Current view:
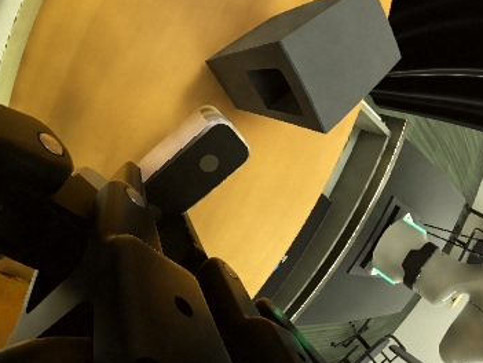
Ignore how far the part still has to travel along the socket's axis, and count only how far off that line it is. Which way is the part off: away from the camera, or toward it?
toward
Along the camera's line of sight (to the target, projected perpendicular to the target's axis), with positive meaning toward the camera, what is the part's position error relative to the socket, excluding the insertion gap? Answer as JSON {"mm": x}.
{"mm": 2.3}
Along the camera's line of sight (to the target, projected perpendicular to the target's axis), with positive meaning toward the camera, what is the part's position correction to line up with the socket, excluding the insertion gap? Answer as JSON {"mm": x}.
{"mm": -2.3}
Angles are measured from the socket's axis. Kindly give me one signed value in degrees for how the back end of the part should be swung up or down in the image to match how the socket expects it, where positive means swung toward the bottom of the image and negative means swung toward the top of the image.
-4°
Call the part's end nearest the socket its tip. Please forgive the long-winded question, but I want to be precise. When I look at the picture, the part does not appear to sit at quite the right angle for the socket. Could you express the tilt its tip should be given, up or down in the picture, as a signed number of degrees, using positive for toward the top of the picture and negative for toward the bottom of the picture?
-4°
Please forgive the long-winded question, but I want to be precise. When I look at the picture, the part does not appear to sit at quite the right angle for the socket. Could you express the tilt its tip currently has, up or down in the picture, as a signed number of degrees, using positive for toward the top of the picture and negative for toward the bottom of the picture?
+4°
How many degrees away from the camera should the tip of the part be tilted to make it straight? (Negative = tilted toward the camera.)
11°
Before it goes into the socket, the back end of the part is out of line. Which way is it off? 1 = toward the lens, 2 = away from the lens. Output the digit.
2
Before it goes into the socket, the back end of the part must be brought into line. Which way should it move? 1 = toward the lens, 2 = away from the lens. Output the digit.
1
